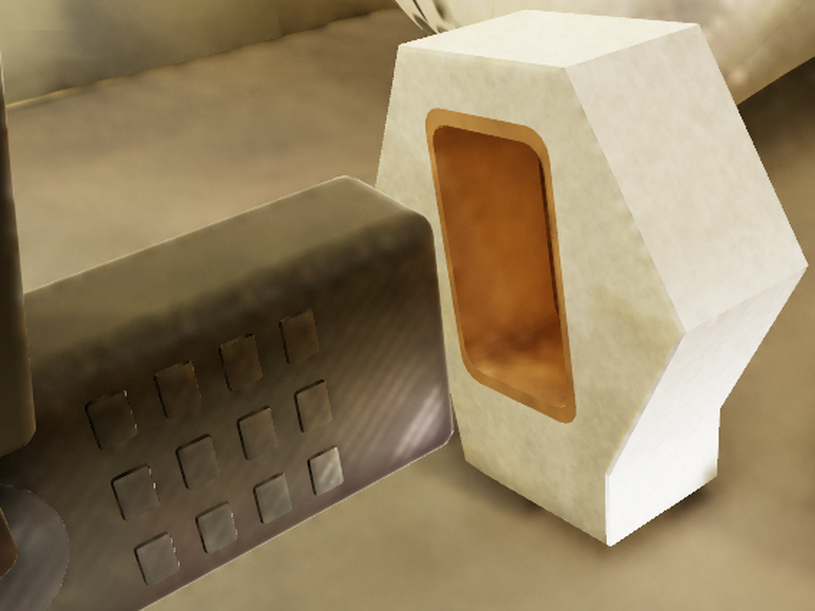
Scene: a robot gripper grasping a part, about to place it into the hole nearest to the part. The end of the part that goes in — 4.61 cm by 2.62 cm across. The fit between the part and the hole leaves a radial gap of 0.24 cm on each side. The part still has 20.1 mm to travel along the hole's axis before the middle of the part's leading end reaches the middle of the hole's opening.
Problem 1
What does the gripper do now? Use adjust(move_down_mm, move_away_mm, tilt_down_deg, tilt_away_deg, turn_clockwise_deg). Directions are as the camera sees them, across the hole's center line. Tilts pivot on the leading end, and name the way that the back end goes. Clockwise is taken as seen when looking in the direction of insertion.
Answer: adjust(0.1, -1.2, -1, -2, -8)

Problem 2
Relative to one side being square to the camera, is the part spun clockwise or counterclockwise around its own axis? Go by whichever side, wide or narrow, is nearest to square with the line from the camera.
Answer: Clockwise

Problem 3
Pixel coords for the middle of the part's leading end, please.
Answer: [408, 307]

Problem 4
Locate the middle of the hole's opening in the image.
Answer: [500, 268]

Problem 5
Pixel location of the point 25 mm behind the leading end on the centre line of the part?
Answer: [283, 364]

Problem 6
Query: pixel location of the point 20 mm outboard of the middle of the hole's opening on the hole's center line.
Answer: [412, 307]

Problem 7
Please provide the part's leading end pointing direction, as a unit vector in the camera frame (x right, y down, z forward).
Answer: [0.77, -0.40, 0.50]

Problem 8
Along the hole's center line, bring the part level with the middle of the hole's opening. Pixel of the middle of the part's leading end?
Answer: [496, 269]
